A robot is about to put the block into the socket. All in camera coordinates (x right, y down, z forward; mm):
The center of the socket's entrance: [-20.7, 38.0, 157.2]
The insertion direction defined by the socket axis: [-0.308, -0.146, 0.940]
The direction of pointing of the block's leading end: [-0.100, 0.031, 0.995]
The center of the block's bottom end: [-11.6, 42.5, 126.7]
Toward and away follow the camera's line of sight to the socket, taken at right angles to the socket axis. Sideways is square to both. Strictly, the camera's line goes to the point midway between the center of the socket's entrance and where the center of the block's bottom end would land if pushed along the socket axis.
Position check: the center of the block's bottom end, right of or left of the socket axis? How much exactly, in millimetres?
left, 1 mm
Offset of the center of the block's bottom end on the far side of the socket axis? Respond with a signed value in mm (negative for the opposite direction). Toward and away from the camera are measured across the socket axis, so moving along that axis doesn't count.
-1
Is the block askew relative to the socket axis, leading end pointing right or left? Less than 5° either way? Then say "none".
right
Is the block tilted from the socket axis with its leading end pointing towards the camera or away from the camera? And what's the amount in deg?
away, 15°
